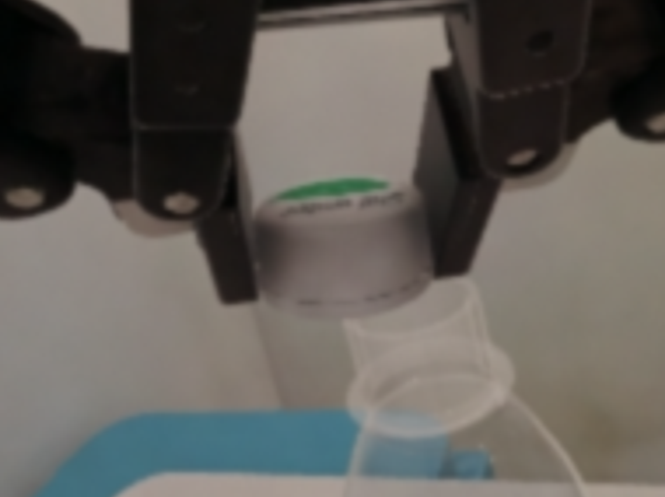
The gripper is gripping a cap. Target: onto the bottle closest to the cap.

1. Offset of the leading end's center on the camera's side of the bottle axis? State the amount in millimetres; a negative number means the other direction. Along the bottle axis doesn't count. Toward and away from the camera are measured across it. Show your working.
Leading end at [346, 280], bottle at [409, 302]
Gap along the axis ≈ 4.9 mm
Pushed straight on, it lands at [352, 303]
Its miss has a component of 13.2 px away from the camera
Scale that way ≈ 2.28 px/mm
Offset = 13.2 / 2.28 = 5.8 mm
Answer: -5.8
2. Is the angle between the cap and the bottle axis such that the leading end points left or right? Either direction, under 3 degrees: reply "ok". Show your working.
Leading end at [346, 280]
10 mm back along its center line: [341, 230]
If it were straight, that would be at [333, 231]
The difference has a component of 8.0 px right
At about 5.39 px/mm, that's 8.0 / 5.39 = 1.5 mm
Its upper end leans asin(1.5 / 10) = 9° that way, so its leading end points left
Answer: Left
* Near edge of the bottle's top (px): [420, 334]
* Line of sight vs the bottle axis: 65 degrees
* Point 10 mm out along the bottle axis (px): [397, 253]
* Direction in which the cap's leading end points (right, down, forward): [0.09, 0.95, 0.29]
